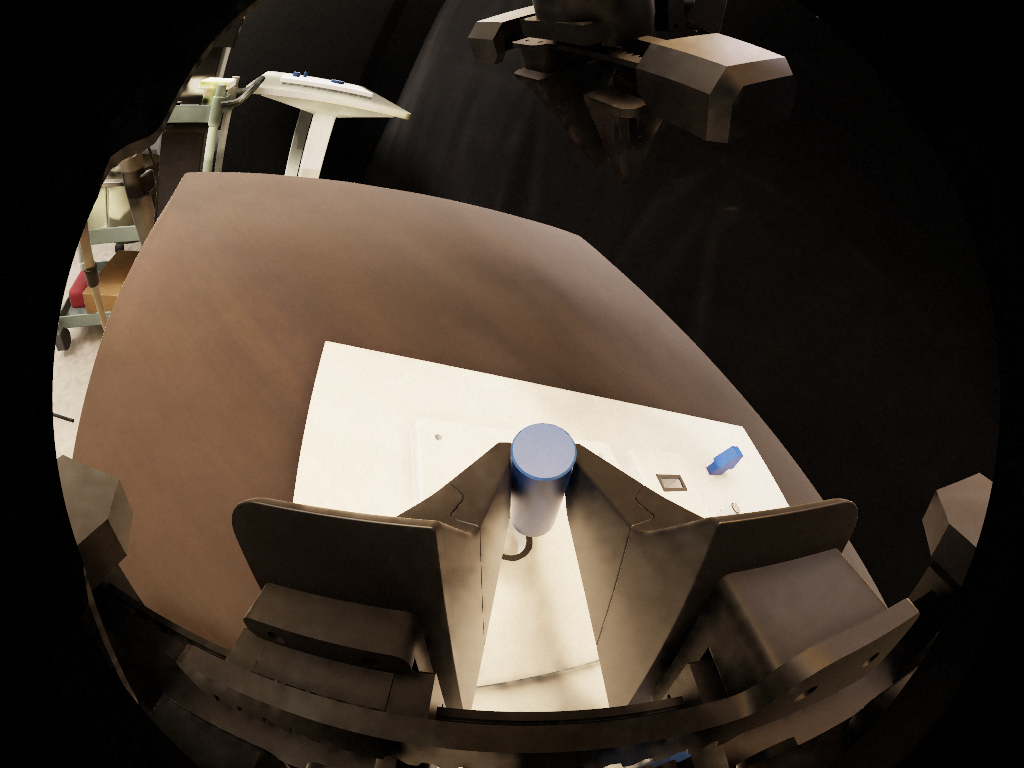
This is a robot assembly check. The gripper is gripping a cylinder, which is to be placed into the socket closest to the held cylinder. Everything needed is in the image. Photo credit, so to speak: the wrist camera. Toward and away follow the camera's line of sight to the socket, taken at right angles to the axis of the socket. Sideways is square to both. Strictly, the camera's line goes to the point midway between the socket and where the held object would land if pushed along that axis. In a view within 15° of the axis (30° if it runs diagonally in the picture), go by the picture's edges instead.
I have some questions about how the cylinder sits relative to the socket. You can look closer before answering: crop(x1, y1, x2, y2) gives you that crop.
crop(430, 380, 660, 610)
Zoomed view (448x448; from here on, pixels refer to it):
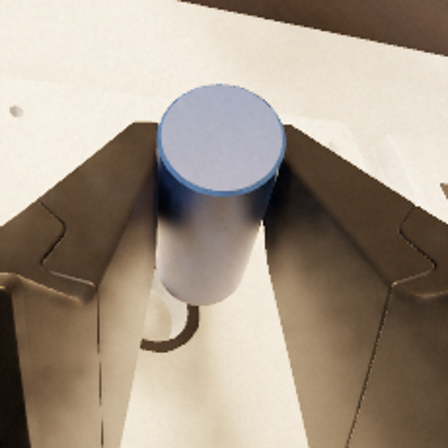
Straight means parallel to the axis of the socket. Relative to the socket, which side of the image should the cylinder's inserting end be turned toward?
Left
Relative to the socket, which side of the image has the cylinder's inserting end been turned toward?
Right
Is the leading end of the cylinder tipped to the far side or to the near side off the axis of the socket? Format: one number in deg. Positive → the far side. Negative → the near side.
24
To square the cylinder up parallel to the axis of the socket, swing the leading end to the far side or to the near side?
near side
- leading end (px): (200, 265)
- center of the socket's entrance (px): (151, 302)
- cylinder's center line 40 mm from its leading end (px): (216, 168)
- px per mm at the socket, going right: 5.0
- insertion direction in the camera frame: [-0.42, 0.69, 0.59]
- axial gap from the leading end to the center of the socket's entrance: 18.3 mm
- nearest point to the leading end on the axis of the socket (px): (193, 262)
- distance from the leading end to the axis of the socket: 1.6 mm
